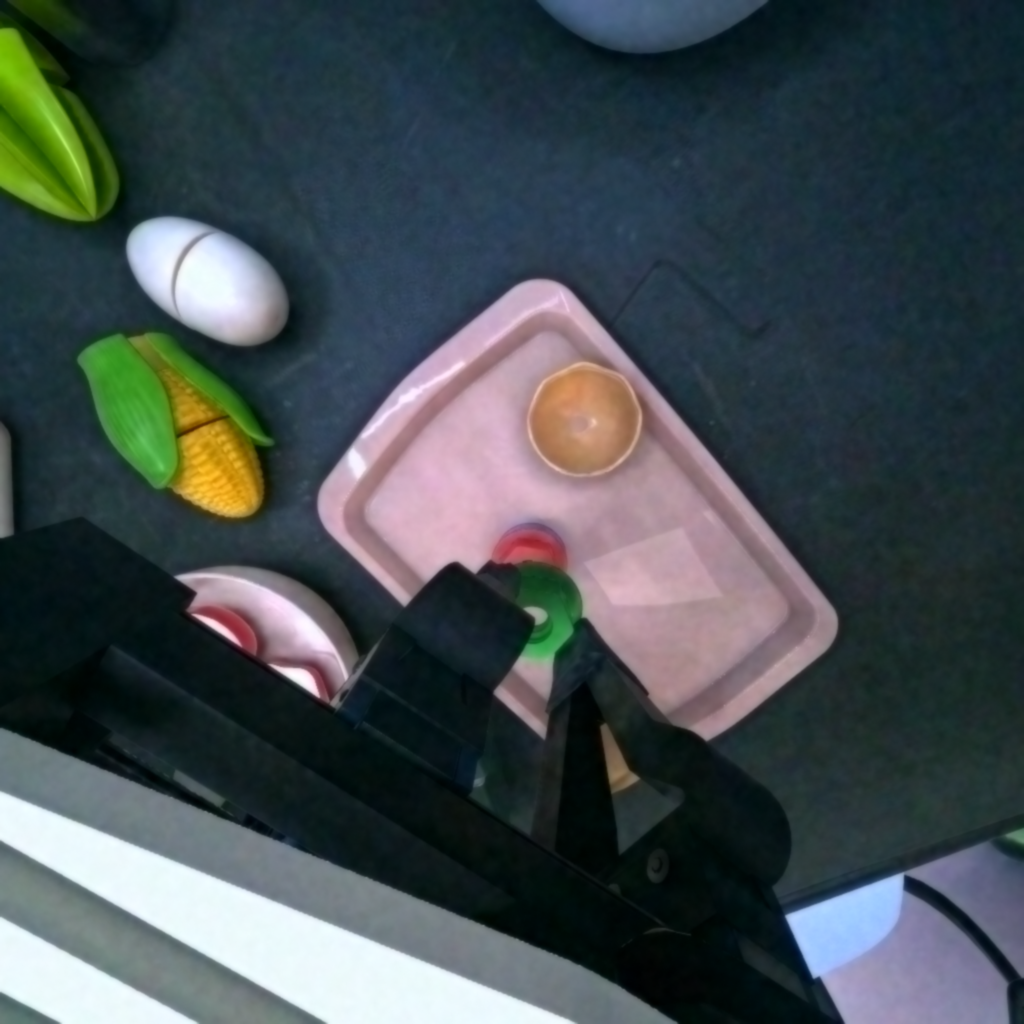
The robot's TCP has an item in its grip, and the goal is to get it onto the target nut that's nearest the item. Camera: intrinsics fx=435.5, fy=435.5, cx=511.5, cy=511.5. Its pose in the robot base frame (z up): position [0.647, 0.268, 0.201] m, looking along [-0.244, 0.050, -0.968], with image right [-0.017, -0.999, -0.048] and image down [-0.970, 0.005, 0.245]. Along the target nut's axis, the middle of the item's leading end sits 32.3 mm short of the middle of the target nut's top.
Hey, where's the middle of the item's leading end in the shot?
(532, 606)
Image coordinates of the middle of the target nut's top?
(529, 574)
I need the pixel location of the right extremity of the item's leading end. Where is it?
(582, 607)
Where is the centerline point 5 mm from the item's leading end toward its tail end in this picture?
(532, 613)
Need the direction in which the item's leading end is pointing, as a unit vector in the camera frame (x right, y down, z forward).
[0.05, -0.26, 0.97]
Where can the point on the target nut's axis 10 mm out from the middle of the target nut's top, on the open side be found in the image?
(528, 584)
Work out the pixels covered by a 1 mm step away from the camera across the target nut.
2.2
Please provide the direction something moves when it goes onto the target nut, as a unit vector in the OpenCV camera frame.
[0.05, -0.24, 0.97]
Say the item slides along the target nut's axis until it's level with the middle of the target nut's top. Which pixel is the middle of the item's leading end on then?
(532, 571)
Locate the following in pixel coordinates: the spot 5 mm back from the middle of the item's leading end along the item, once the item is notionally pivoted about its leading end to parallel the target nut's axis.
(532, 613)
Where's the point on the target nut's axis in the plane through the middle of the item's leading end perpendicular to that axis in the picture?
(528, 610)
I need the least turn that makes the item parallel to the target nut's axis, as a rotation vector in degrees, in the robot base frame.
[0, 1, 0]
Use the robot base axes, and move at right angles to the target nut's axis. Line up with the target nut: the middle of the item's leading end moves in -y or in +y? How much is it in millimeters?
+y, 1.5 mm
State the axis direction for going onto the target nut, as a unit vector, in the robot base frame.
[0.00, 0.00, -1.00]
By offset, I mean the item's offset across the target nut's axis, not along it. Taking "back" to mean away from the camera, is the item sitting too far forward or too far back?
too far forward
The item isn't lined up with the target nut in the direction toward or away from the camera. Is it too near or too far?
Too near
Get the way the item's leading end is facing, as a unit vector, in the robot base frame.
[0.01, 0.00, -1.00]
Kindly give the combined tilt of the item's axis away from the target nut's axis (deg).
1°
